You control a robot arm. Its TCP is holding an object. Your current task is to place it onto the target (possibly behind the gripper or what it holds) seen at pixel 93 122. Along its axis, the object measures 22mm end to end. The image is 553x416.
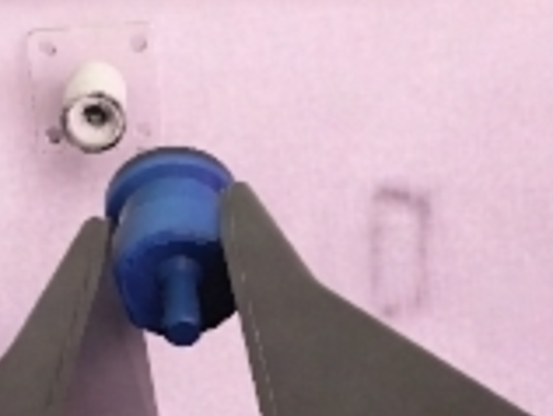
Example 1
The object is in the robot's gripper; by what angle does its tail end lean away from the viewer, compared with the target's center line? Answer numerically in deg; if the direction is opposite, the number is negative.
+13

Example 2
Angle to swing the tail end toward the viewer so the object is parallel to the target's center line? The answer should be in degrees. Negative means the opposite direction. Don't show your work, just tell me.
+13

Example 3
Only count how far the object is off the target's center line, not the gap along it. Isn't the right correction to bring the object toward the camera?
No

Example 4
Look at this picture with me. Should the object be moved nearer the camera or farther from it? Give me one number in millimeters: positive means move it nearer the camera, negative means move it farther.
-1.0 mm

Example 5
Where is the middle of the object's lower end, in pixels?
(171, 201)

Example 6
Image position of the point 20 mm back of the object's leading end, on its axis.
(182, 320)

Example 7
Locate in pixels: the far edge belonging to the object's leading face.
(171, 256)

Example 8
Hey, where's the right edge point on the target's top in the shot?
(127, 122)

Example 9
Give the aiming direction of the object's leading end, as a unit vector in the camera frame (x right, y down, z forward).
[-0.02, -0.58, 0.81]

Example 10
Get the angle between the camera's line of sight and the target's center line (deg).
18 deg

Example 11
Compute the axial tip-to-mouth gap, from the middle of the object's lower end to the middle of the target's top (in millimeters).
31.1 mm

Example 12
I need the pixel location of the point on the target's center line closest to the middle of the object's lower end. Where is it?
(88, 211)

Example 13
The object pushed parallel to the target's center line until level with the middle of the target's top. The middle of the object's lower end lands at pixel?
(162, 114)
